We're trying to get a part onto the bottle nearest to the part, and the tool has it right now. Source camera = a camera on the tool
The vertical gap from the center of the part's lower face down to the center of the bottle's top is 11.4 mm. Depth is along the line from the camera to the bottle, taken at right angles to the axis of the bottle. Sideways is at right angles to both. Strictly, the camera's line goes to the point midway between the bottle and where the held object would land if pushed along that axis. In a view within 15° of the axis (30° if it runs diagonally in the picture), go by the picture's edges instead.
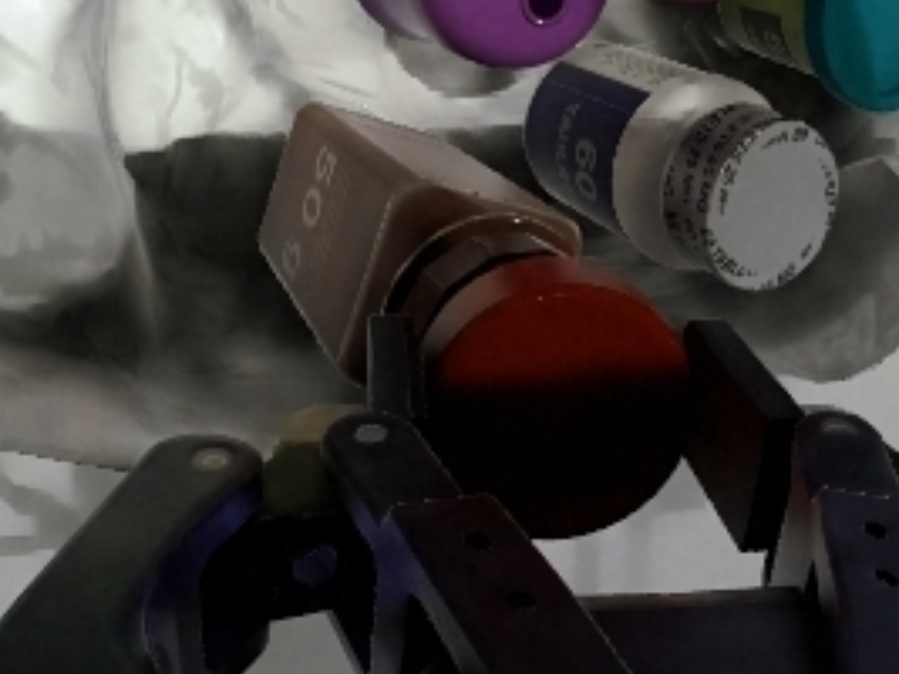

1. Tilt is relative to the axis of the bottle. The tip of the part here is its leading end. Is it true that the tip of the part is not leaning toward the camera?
Yes

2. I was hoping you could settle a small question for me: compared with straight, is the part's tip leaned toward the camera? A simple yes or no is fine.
No

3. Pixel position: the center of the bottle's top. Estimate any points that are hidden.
(517, 354)

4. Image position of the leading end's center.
(546, 384)

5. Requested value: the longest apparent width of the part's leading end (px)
266

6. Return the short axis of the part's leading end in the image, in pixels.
241

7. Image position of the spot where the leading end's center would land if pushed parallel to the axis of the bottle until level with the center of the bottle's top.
(517, 356)
